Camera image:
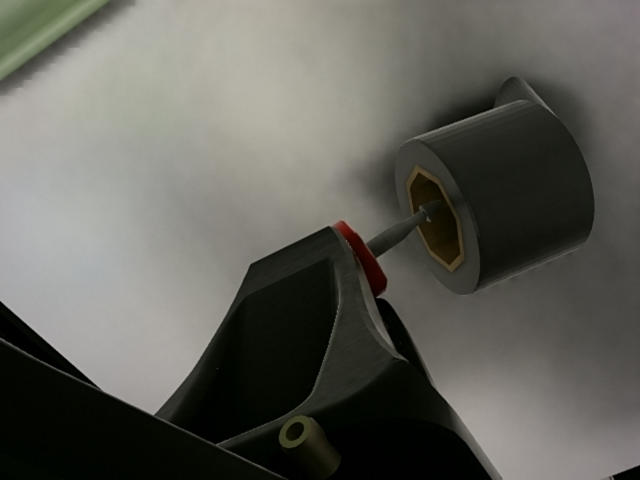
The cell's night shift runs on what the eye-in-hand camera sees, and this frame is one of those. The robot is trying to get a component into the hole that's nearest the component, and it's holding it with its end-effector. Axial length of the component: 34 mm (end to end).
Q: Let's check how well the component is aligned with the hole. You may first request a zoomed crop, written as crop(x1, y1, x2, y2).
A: crop(320, 80, 540, 300)
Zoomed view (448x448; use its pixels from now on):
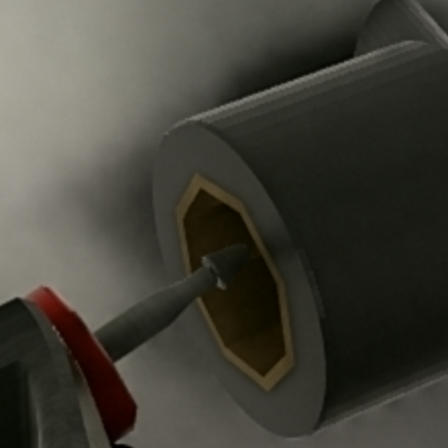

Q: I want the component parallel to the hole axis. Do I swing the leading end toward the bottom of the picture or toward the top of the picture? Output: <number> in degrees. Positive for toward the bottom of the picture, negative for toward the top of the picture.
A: 12.6

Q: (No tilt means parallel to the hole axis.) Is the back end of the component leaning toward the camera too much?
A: No

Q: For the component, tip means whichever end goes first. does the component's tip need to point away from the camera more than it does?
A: yes

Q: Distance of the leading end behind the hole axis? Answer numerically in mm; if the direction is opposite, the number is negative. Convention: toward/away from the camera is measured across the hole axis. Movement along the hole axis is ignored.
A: -8.7

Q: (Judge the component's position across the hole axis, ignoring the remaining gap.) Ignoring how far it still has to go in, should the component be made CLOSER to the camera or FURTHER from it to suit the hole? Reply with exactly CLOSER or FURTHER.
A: FURTHER
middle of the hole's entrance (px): (232, 283)
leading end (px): (247, 250)
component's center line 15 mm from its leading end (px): (131, 329)

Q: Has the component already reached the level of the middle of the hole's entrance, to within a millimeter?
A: yes
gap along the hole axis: 0.6 mm
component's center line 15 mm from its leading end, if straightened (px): (121, 299)
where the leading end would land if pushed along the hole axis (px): (252, 248)
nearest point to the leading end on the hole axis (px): (227, 285)
